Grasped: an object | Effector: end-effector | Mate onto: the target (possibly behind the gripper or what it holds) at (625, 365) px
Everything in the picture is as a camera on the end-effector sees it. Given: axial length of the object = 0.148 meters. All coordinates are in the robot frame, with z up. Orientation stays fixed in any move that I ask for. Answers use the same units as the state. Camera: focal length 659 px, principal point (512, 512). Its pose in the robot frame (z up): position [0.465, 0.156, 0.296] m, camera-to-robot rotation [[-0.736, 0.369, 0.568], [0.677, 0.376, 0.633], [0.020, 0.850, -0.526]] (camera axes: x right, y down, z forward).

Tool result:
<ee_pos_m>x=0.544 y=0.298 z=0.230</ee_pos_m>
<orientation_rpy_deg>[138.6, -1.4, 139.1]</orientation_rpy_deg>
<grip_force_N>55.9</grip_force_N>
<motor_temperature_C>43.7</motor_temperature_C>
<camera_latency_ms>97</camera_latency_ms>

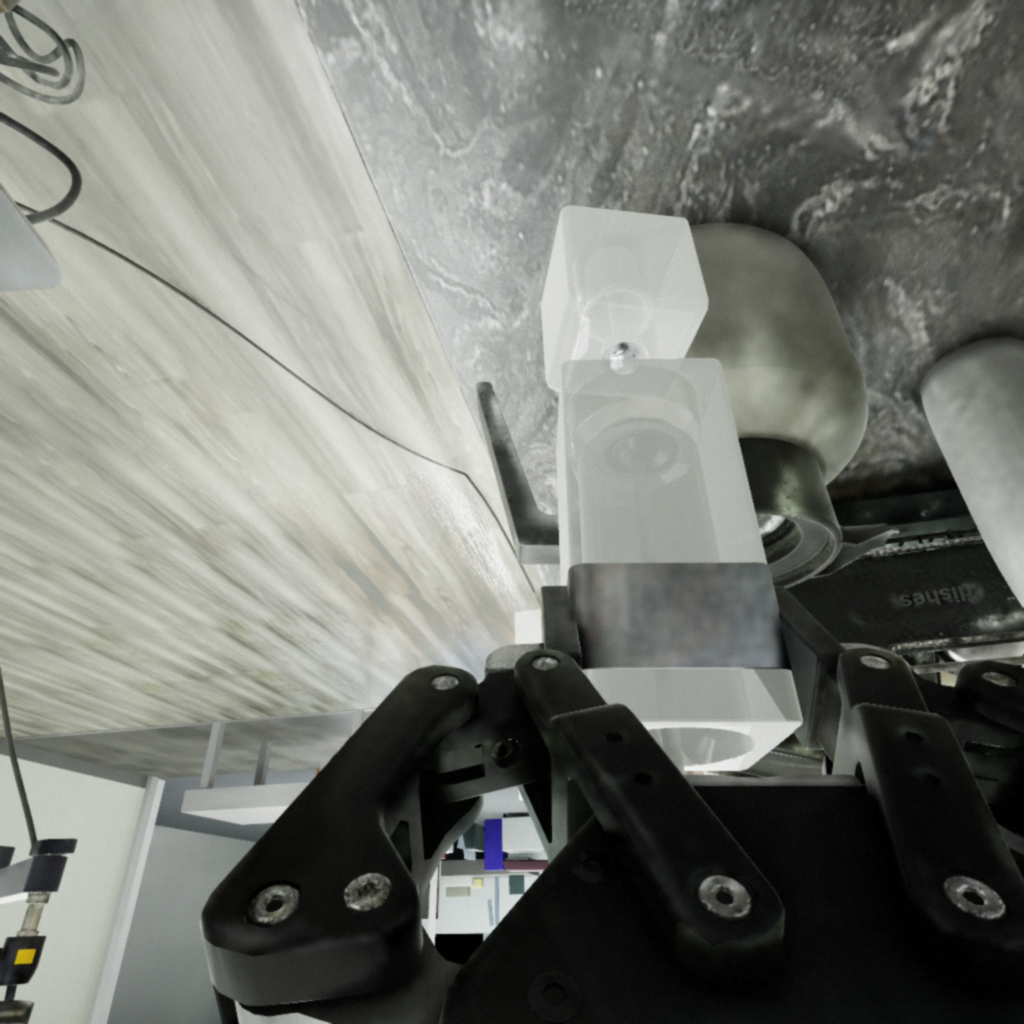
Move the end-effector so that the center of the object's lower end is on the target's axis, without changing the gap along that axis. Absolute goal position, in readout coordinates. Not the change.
x=0.545 y=0.300 z=0.230
